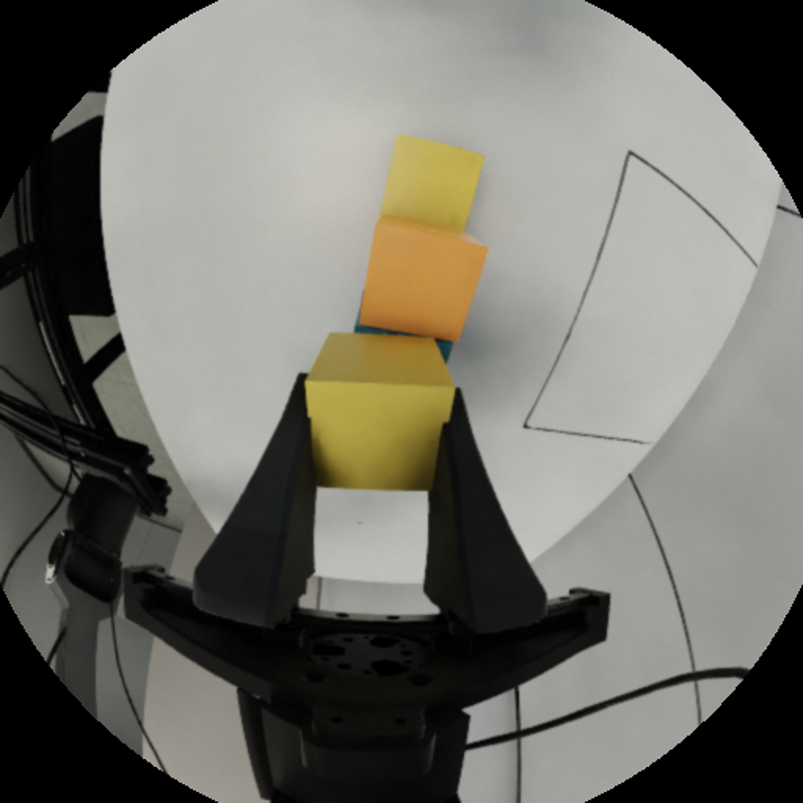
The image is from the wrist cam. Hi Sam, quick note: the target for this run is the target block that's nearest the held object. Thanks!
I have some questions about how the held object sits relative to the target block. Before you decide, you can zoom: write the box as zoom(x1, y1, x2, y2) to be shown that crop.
zoom(250, 240, 520, 510)
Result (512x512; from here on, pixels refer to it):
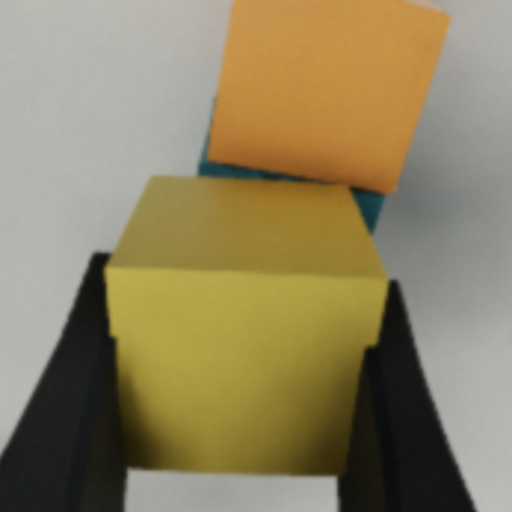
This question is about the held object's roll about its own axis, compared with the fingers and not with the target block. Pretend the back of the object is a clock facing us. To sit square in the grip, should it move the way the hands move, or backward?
It should move the way the hands move, 2°.
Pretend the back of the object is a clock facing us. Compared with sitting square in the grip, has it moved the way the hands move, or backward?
It has moved backward, 2°.
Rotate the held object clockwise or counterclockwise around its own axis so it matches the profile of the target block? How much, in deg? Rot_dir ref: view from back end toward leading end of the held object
7° clockwise
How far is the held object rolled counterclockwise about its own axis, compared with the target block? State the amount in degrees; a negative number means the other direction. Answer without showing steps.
7
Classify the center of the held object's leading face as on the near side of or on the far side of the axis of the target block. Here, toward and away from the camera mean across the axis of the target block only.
near side
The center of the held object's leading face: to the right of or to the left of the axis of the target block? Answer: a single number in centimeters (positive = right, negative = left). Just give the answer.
-0.6
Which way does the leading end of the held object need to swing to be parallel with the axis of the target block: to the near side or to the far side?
near side
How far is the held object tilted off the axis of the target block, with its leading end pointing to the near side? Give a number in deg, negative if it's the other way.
-9
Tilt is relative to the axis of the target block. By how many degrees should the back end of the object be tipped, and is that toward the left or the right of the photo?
2°, toward the left.
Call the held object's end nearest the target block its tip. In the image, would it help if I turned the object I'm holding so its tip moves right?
Yes
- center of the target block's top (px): (275, 257)
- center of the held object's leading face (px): (244, 268)
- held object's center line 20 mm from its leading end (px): (243, 318)
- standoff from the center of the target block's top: 0.8 cm
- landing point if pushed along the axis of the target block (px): (246, 248)
